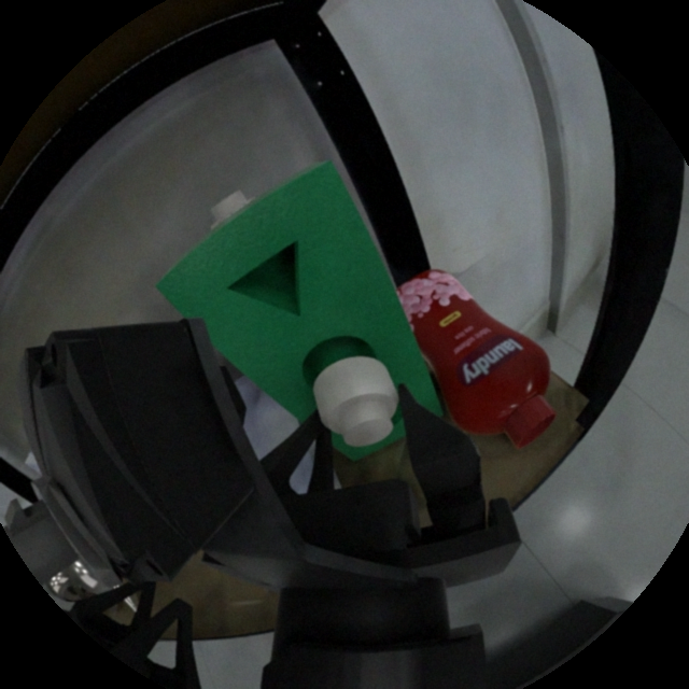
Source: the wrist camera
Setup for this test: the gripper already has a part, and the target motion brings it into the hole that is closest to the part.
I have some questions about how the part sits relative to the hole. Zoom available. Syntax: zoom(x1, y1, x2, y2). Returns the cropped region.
zoom(260, 310, 400, 450)
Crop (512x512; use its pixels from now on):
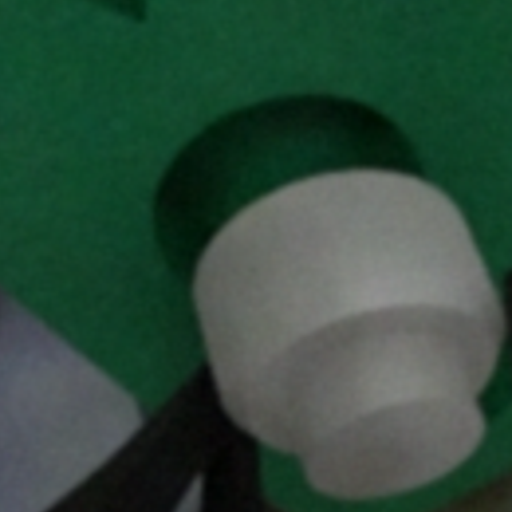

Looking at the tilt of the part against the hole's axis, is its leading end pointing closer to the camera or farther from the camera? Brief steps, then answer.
Leading end at x=334, y=275
30 mm back along its center line: x=388, y=433
If it were straight, that would be at x=392, y=425
The difference has a component of 7.1 px farther from the camera
At about 3.66 px/mm, that's 7.1 / 3.66 = 1.9 mm
Its back end leans asin(1.9 / 30) = 4° that way, so its leading end points closer to the camera
So: Closer

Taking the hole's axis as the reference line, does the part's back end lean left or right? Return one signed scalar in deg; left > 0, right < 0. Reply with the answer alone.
2

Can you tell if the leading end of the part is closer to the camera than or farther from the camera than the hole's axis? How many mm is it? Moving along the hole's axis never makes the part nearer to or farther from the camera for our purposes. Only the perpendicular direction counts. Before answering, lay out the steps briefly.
Leading end at x=334, y=275, hole at x=292, y=212
Gap along the axis ≈ 11.9 mm
Pushed straight in, it lands at x=315, y=226
Its miss has a component of 21.0 px farther from the camera
Scale that way ≈ 4.23 px/mm
Offset = 21.0 / 4.23 = 5.0 mm
So: 5.0 mm farther
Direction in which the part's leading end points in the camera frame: [-0.24, -0.65, 0.72]
